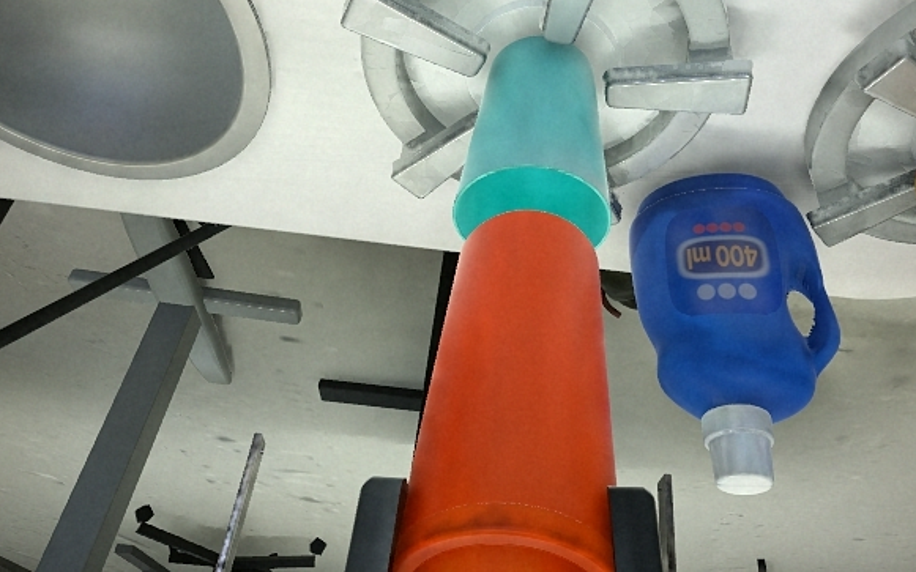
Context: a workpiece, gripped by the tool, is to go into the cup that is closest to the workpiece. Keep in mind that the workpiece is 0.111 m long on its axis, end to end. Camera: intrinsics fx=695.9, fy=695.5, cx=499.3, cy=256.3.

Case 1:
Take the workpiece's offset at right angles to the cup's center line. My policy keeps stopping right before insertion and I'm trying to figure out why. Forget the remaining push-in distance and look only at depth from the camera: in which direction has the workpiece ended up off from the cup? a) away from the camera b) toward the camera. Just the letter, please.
b
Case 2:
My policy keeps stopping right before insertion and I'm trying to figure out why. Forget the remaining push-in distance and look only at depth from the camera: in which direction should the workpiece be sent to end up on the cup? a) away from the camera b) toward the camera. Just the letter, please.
a
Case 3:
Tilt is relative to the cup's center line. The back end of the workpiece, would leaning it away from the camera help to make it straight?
Yes
